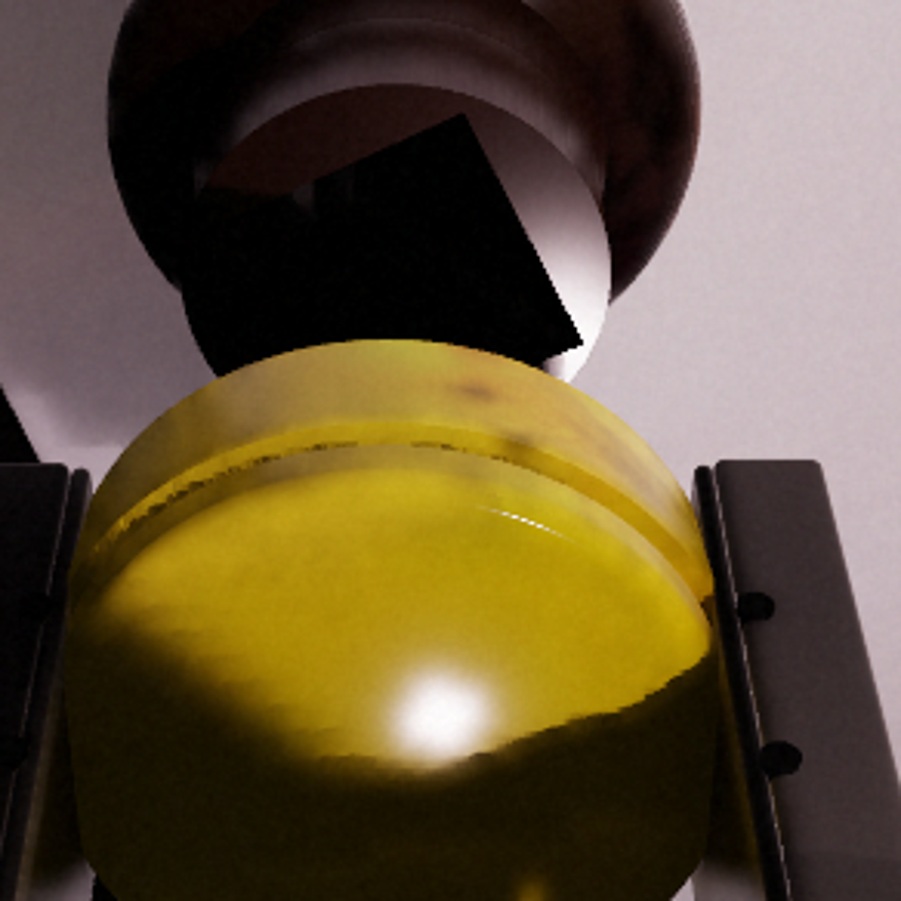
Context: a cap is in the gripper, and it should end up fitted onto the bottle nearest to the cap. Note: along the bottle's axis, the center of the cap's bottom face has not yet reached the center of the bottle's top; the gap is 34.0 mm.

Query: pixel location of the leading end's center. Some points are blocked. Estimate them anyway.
[385, 623]
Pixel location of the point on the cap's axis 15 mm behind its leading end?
[384, 781]
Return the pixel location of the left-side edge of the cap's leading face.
[65, 612]
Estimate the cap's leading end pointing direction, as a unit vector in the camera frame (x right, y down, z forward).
[0.09, -0.53, 0.84]
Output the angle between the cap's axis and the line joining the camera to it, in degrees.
36 deg
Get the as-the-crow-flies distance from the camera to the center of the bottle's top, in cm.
15.7 cm
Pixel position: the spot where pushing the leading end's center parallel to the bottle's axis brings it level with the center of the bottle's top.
[395, 342]
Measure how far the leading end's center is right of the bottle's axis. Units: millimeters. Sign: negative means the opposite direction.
+0.4
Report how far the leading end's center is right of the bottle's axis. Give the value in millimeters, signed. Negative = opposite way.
+0.4
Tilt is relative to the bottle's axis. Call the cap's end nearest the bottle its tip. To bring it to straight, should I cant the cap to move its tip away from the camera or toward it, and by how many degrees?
Tip toward the camera, 2°
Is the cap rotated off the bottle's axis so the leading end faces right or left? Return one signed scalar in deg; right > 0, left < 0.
-1
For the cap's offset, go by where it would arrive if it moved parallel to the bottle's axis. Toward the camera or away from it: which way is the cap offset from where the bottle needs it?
Away
